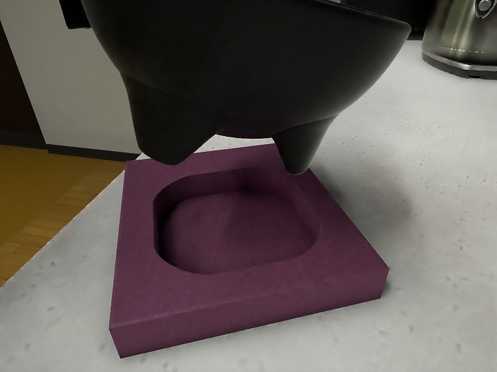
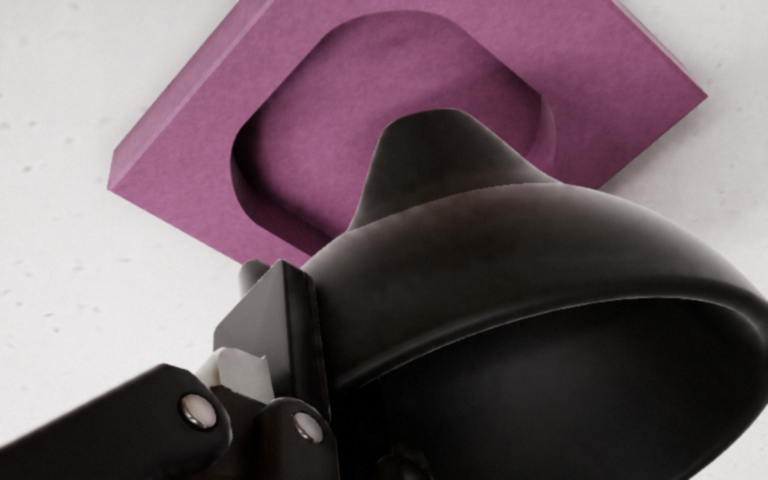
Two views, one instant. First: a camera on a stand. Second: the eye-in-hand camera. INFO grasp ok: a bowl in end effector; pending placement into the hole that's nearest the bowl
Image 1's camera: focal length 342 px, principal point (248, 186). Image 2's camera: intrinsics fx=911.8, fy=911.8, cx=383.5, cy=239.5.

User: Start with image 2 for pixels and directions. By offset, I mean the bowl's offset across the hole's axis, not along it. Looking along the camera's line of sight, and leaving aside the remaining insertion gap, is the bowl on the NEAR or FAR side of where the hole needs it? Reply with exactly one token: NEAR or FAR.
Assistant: NEAR
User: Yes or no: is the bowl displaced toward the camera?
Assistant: Yes
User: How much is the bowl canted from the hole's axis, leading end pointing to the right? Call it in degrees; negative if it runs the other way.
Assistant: -6.5
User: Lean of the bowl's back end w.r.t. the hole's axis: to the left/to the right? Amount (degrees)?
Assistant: 6.5 deg right
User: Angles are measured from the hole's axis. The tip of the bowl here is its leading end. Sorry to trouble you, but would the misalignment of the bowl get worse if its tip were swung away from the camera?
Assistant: No
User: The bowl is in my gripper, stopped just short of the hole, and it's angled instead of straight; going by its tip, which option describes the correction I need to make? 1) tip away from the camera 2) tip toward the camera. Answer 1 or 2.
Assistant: 1
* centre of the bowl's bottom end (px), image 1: (220, 131)
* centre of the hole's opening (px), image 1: (233, 210)
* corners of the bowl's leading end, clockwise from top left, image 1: (139, 93), (269, 111), (320, 178), (136, 165)
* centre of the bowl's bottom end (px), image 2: (418, 245)
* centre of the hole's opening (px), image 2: (395, 162)
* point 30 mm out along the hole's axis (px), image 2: (411, 227)
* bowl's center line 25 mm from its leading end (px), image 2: (450, 326)
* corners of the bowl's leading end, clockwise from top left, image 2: (209, 291), (425, 83), (612, 201), (414, 357)
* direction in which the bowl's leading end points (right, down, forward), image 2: [-0.27, -0.74, 0.61]
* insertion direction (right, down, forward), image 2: [-0.12, -0.63, 0.77]
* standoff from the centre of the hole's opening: 44.2 mm
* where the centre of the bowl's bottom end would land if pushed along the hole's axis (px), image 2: (394, 146)
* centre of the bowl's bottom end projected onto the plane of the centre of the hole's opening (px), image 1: (224, 206)
